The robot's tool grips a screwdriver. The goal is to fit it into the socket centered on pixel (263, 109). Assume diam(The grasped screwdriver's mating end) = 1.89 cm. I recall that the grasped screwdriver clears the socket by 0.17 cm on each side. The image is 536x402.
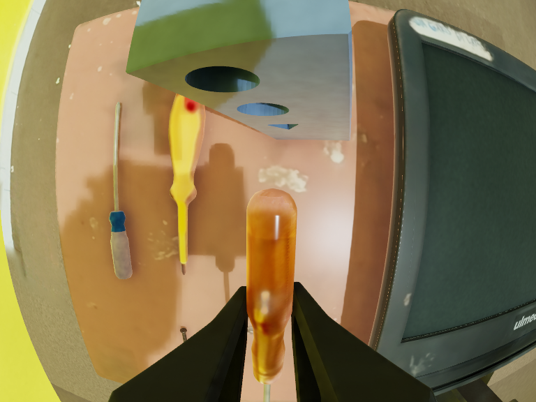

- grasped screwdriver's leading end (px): [272, 188]
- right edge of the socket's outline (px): [289, 110]
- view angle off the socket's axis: 75 degrees
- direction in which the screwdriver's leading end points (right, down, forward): [0.02, -0.98, -0.19]
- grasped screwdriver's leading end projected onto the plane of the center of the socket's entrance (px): [274, 100]
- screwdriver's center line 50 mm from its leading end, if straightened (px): [268, 310]
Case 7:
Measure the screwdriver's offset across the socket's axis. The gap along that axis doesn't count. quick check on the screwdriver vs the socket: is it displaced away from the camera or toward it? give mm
toward the camera, 14.8 mm
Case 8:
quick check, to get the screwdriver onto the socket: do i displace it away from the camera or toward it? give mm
away from the camera, 14.8 mm
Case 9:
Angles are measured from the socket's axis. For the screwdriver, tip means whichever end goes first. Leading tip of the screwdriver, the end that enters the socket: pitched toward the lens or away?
Toward the lens
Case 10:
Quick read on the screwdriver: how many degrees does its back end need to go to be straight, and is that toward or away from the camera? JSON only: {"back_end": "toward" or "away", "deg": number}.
{"back_end": "toward", "deg": 5}
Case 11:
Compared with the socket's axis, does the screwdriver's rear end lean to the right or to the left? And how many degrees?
right, 1 degree
